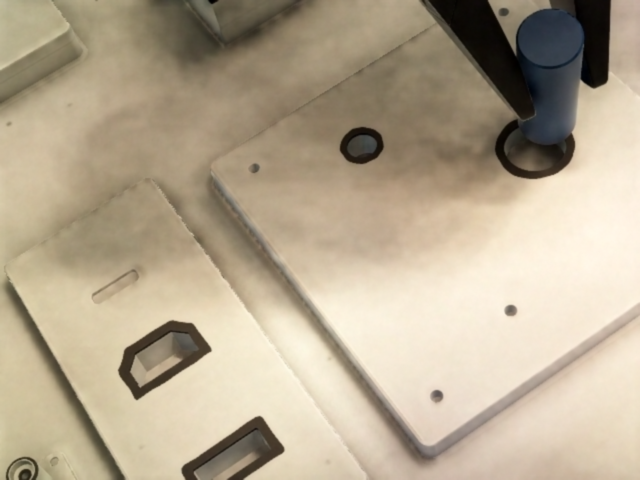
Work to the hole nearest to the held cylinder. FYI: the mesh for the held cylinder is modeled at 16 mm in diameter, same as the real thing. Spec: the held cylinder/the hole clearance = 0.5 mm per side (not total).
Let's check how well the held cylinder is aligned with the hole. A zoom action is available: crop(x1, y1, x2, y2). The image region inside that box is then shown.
crop(350, 0, 640, 290)
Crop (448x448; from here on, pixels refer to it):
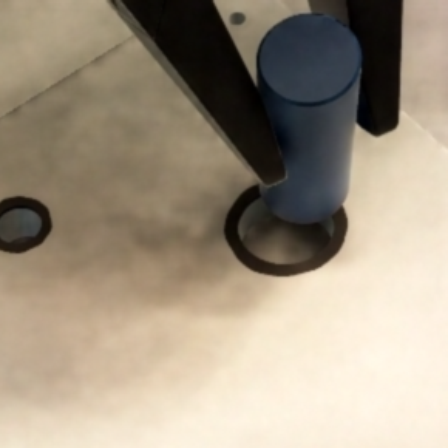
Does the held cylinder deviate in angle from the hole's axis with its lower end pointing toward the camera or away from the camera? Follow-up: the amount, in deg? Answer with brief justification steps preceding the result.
If it were straight, the held cylinder would be seen about 37° from end-on
It's seen about 23° from end-on
Its back end leans 37 - 23 = 14° toward the camera, so its lower end points away from the camera
So: 14° away
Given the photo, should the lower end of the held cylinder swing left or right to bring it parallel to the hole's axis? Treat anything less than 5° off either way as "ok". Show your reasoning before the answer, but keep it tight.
Lower end at [304, 183]
30 mm back along its center line: [306, 111]
If it were straight, that would be at [302, 73]
The difference has a component of 3.2 px right
At about 6.16 px/mm, that's 3.2 / 6.16 = 0.5 mm
Its back end leans asin(0.5 / 30) = 1° that way, so its lower end points left
So: ok
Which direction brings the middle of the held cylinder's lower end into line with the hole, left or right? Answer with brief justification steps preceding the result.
Lower end at [304, 183], hole at [285, 225]
Gap along the axis ≈ 4.3 mm
Pushed straight in, it lands at [304, 198]
Its miss has a component of 19.0 px right
Scale that way ≈ 5.61 px/mm
Offset = 19.0 / 5.61 = 3.4 mm
So: Left
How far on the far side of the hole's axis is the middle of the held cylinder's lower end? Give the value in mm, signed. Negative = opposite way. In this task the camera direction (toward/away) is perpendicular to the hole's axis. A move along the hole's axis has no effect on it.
6.0
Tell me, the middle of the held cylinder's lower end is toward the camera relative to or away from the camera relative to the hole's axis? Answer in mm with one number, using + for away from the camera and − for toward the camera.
6.0
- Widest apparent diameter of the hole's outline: 95 px
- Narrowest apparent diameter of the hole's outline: 76 px
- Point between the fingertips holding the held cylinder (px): [330, 148]
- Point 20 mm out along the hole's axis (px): [283, 156]
